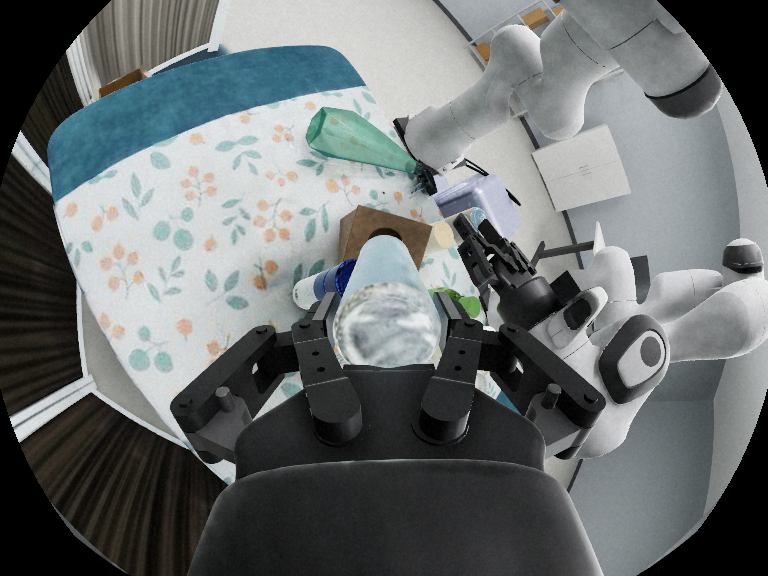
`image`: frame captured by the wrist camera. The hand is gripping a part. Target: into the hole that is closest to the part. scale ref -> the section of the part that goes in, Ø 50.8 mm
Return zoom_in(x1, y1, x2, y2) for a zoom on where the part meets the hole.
zoom_in(280, 190, 470, 380)
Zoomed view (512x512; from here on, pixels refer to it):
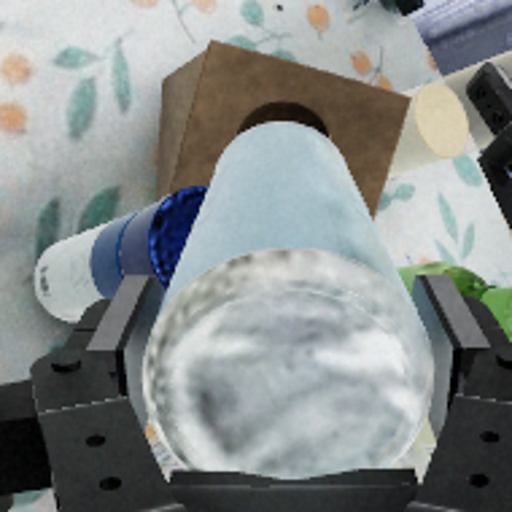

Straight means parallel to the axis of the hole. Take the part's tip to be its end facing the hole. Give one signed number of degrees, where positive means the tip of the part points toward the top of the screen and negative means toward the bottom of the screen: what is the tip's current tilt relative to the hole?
5

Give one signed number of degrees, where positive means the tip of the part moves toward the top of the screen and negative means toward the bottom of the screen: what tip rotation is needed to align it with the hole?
-5

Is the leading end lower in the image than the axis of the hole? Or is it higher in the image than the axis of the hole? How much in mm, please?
higher, 0.4 mm

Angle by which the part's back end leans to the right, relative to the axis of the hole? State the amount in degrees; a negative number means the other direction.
1

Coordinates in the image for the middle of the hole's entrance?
(282, 150)

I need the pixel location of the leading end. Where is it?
(281, 188)

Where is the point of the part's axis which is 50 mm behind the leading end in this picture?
(283, 230)

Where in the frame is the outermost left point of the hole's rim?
(232, 150)

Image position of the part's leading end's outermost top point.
(281, 121)

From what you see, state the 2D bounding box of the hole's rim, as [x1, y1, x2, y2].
[232, 101, 332, 199]

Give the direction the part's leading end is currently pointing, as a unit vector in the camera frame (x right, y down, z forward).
[-0.01, -0.35, 0.94]

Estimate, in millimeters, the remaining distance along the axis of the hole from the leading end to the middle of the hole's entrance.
Hard to tell when looking along the axis: probably 111 to 152 mm. A side view would settle it.

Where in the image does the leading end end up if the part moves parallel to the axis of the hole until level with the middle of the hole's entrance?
(281, 150)

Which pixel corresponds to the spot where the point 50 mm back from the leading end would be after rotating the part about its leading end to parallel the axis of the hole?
(281, 216)
